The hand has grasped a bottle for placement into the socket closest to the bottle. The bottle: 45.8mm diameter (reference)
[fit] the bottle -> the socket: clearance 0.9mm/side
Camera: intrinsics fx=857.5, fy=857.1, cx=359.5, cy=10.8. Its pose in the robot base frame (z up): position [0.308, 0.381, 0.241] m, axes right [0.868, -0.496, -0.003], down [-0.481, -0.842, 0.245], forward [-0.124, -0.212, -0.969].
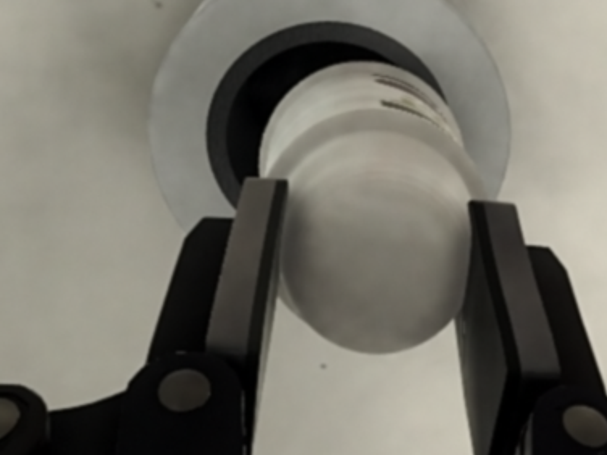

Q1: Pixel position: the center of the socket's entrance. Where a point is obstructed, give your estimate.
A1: (329, 140)
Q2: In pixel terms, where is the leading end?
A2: (362, 162)
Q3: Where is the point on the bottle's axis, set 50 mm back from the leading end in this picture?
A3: (373, 227)
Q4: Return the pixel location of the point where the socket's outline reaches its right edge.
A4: (432, 145)
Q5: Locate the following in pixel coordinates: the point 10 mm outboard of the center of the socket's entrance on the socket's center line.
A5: (327, 158)
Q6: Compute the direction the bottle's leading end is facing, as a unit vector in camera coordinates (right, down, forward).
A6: [-0.04, -0.04, 1.00]
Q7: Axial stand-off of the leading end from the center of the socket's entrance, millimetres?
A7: 5.0 mm
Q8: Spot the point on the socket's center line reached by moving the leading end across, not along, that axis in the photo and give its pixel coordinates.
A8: (328, 149)
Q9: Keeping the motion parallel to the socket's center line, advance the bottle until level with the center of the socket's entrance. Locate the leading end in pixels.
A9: (362, 153)
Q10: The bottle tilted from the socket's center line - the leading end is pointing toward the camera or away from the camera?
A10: away
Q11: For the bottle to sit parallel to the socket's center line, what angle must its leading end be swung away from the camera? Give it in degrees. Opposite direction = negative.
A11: -12
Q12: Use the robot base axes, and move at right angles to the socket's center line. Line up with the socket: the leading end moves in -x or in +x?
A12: -x
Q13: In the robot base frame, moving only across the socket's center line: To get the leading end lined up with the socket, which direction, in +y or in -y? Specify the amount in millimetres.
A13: +y, 6.6 mm
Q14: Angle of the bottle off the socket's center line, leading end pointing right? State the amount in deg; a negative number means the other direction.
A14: -2
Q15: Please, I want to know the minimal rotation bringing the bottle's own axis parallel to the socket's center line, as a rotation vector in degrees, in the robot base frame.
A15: [9, -8, 0]
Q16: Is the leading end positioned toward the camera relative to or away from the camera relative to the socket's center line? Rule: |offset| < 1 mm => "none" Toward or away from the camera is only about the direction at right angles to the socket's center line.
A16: away
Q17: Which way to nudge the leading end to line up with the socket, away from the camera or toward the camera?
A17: toward
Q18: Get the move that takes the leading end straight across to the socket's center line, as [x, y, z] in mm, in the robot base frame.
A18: [-5.0, 6.6, 0.0]
